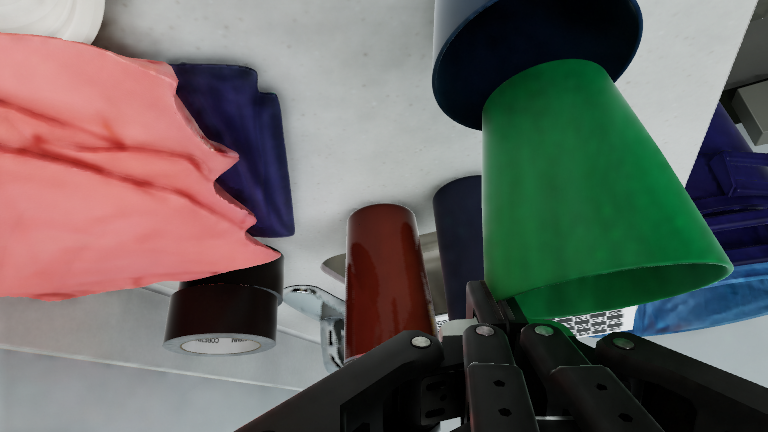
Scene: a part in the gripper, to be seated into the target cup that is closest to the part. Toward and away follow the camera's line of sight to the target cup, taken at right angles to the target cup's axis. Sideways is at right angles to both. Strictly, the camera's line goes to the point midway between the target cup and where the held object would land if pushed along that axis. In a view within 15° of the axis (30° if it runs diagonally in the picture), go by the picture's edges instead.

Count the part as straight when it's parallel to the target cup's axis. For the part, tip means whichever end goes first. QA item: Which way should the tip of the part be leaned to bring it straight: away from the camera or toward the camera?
The tip should be leaned 5.0° away from the camera.
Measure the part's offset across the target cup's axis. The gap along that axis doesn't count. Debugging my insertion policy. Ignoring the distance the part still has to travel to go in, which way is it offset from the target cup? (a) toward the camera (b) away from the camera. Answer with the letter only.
b
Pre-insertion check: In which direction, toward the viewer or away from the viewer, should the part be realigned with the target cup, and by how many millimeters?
Toward the viewer, 16 mm
